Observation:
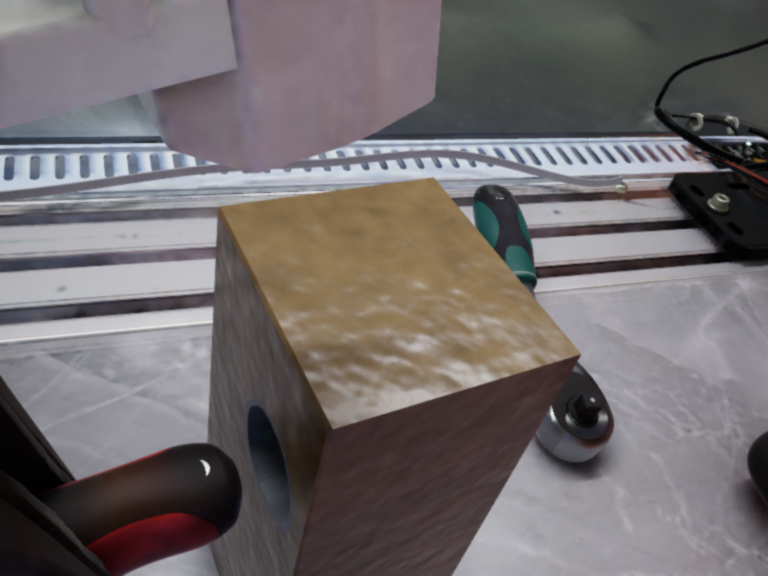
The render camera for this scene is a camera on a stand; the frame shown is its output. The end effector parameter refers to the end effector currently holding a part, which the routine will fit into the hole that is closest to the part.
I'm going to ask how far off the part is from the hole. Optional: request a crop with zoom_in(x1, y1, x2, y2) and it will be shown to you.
zoom_in(70, 236, 410, 576)
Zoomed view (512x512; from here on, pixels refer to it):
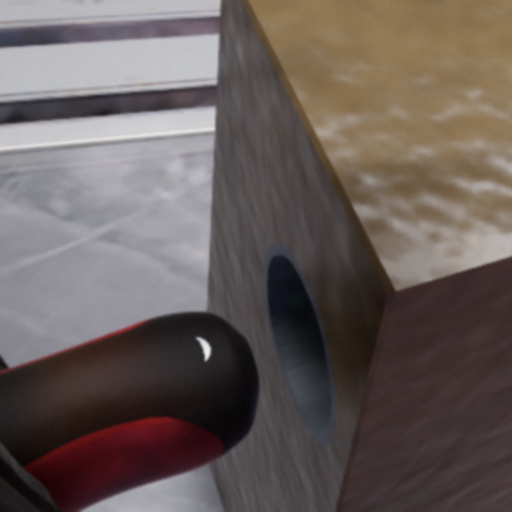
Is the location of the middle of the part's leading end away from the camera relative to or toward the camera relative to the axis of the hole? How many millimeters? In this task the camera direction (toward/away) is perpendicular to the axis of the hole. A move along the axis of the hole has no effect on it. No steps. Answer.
away, 10.3 mm
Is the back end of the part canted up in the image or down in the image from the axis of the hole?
down
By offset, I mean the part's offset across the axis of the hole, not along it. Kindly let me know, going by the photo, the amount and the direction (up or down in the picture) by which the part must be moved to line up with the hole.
Up, 0.8 mm
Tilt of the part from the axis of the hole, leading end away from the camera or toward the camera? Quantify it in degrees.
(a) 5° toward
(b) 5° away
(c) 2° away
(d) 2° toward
a
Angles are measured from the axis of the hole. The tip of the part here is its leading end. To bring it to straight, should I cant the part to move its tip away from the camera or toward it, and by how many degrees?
Tip away from the camera, 5°
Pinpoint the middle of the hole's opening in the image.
[297, 342]
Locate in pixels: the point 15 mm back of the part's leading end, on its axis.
[139, 405]
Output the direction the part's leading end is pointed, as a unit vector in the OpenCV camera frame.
[0.89, -0.26, 0.38]
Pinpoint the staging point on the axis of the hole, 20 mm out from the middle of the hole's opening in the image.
[137, 392]
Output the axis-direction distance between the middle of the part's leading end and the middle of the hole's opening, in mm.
4.0 mm
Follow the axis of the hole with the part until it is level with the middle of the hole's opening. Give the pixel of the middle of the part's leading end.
[280, 354]
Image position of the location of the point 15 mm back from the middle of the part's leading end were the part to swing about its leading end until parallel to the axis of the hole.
[137, 399]
